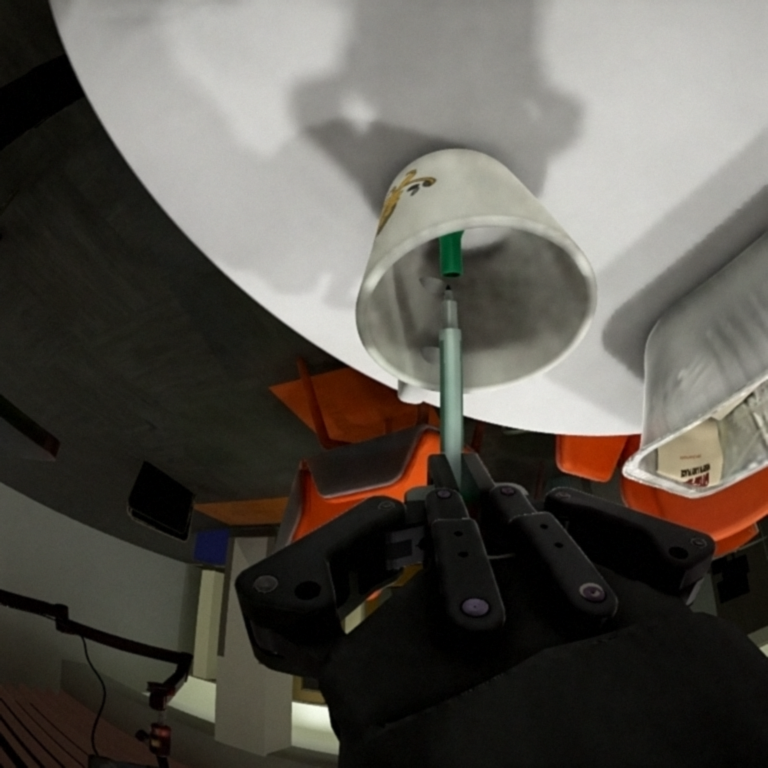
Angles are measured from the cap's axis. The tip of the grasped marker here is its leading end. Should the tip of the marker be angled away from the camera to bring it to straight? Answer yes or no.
no

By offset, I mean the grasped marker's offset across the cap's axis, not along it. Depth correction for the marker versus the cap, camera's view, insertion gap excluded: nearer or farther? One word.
farther

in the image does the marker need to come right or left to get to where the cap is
right
